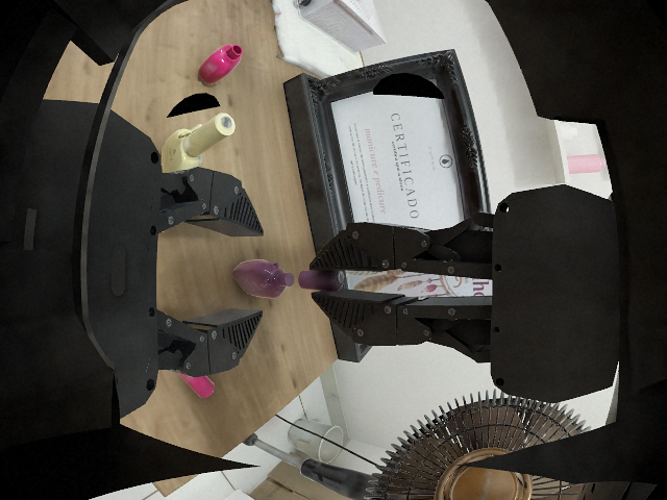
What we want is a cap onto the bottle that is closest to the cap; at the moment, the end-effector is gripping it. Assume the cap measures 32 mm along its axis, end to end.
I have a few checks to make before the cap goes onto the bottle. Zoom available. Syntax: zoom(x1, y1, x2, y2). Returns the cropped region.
zoom(240, 230, 350, 340)
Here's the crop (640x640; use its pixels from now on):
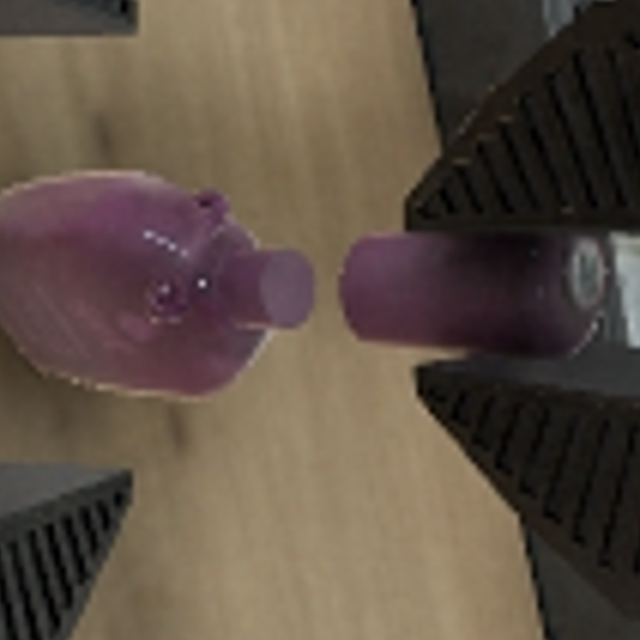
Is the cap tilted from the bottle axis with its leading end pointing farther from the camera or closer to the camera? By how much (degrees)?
Closer, 3 degrees
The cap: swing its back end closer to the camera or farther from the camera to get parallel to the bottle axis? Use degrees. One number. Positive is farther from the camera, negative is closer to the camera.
-3
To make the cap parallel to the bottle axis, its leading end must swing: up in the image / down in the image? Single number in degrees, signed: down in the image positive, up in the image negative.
0
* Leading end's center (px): (370, 288)
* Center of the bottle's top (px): (289, 289)
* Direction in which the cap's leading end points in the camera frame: [-0.86, 0.05, 0.51]
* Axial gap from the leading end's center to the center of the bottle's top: 15.1 mm
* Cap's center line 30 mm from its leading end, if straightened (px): (554, 289)
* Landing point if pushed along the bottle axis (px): (290, 288)
